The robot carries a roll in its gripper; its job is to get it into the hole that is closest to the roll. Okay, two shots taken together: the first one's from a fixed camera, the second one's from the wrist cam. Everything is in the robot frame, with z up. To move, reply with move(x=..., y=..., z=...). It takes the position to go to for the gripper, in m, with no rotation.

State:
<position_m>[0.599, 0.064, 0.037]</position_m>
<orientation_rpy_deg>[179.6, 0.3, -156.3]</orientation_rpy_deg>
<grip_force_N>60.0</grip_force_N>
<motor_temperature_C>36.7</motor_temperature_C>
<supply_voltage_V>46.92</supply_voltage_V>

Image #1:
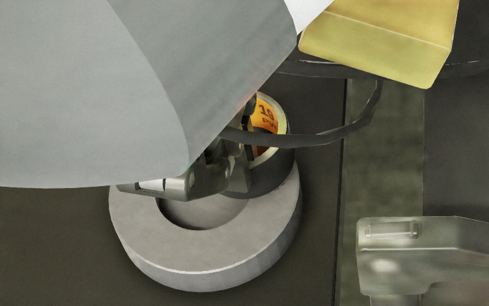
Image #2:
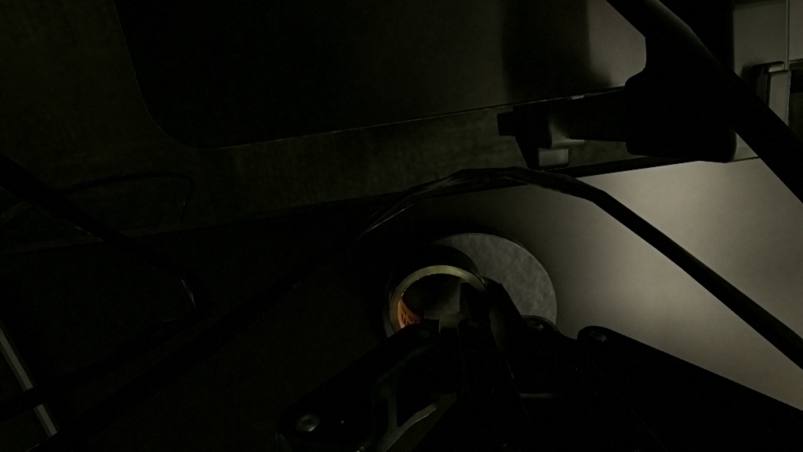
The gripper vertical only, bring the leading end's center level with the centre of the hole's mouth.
move(x=0.599, y=0.064, z=0.035)
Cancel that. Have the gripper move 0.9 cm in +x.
move(x=0.608, y=0.064, z=0.037)
